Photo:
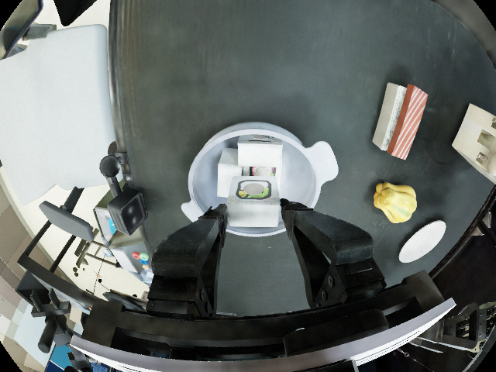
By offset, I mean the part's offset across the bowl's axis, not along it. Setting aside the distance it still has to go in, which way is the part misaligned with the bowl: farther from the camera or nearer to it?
Nearer
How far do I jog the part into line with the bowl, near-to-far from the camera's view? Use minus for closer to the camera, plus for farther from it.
+7.9 mm
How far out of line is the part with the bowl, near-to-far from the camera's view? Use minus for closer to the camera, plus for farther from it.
-7.9 mm
